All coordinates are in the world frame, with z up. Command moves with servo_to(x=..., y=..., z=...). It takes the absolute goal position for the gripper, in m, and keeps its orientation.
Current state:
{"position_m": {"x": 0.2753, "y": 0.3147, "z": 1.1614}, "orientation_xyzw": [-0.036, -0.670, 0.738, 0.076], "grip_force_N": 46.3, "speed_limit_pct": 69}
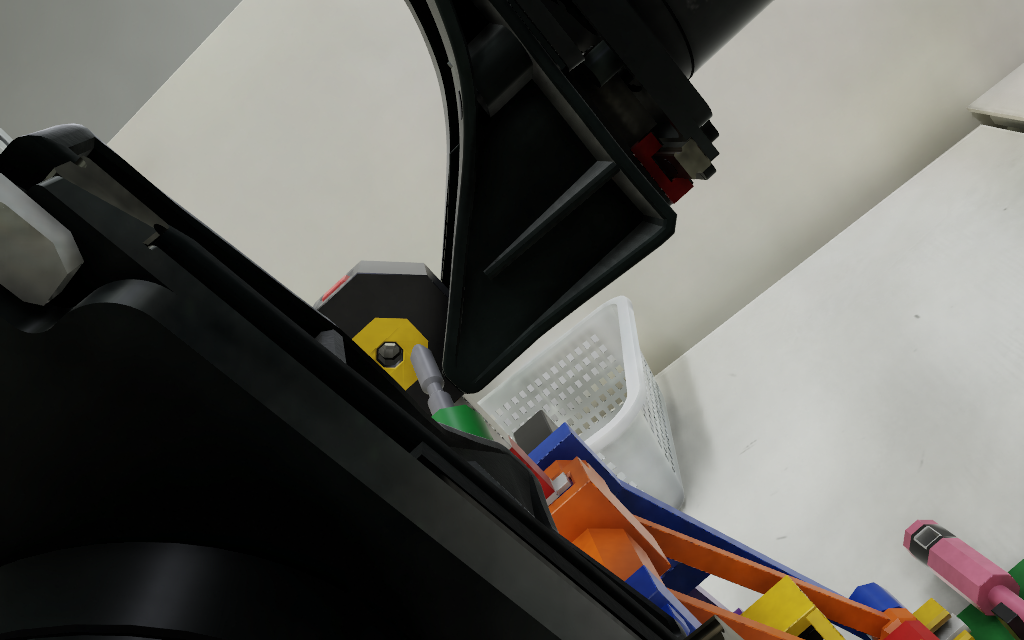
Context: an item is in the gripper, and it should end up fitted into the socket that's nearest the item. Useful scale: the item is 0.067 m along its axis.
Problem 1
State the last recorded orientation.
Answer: [-0.036, -0.670, 0.738, 0.076]
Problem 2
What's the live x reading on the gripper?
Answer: 0.2753
